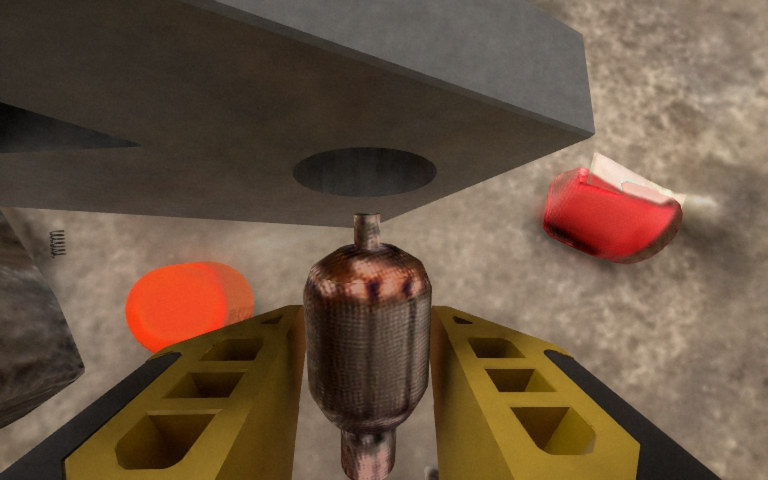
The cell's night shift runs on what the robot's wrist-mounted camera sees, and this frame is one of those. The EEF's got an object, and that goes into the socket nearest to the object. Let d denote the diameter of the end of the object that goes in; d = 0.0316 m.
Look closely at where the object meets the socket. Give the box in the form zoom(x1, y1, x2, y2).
zoom(170, 10, 640, 480)
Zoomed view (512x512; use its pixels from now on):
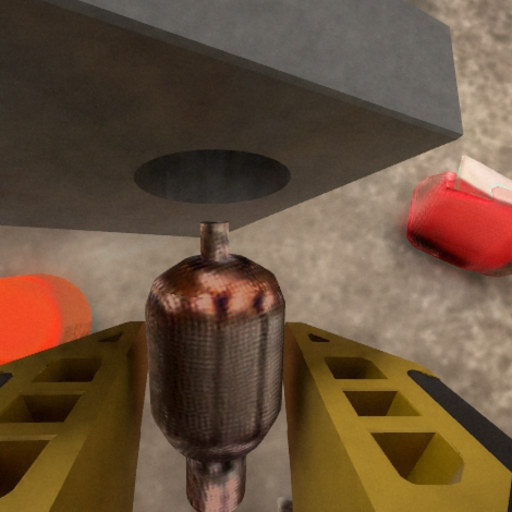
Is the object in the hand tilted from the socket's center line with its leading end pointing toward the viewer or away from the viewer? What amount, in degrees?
Toward, 20°
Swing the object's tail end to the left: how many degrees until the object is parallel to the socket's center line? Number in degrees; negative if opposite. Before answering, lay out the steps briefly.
Leading end at [214, 221]
50 mm back along its center line: [215, 406]
If it were straight, that would be at [218, 446]
The difference has a component of 3.0 px to the left
At about 4.11 px/mm, that's 3.0 / 4.11 = 0.7 mm
Its tail end leans asin(0.7 / 50) = 1° that way, so its leading end points to the right
=> -1
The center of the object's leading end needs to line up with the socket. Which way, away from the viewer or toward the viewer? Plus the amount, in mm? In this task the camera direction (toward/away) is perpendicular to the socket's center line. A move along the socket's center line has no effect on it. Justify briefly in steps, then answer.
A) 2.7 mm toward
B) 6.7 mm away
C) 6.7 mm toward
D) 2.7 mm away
Leading end at [214, 221], socket at [213, 182]
Gap along the axis ≈ 7.2 mm
Pushed straight in, it lands at [214, 192]
Its miss has a component of 9.5 px away from the viewer
Scale that way ≈ 1.41 px/mm
Offset = 9.5 / 1.41 = 6.7 mm
=> C
